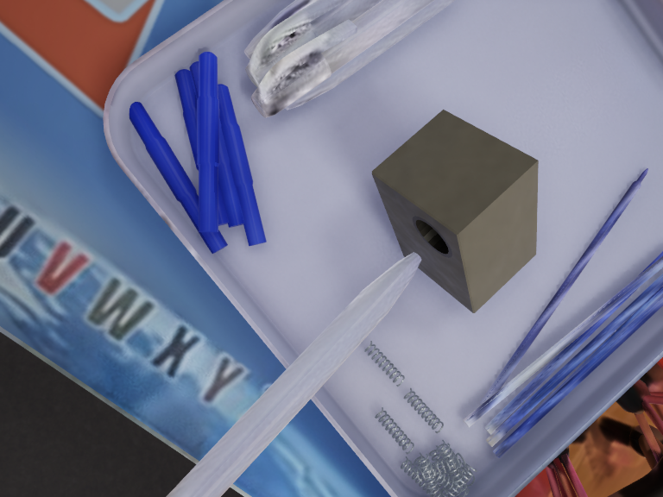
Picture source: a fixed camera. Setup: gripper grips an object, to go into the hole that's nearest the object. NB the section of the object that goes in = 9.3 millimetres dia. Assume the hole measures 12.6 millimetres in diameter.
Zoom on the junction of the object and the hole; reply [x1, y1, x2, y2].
[310, 160, 480, 330]
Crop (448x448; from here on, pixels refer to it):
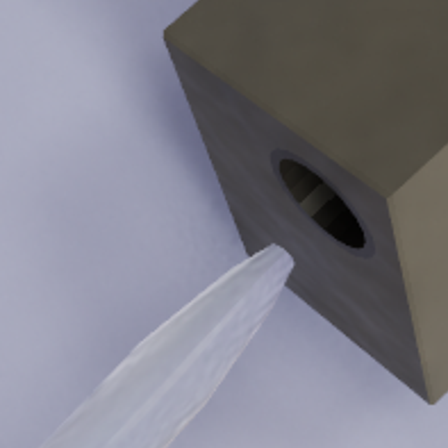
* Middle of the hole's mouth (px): [321, 204]
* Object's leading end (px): [282, 254]
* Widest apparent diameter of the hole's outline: 119 px
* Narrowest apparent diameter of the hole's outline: 35 px
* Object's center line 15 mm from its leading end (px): [191, 352]
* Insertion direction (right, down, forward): [0.74, -0.66, 0.14]
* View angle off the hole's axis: 73°
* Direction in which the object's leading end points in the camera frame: [0.69, -0.69, 0.23]
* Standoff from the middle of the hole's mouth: 0.0057 m
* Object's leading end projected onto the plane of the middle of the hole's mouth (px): [320, 220]
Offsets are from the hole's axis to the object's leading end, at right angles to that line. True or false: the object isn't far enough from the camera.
False
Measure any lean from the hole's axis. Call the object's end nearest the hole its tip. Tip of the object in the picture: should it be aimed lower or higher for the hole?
lower
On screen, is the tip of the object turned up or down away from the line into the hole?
up
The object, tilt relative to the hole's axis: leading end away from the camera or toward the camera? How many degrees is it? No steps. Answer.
5° away
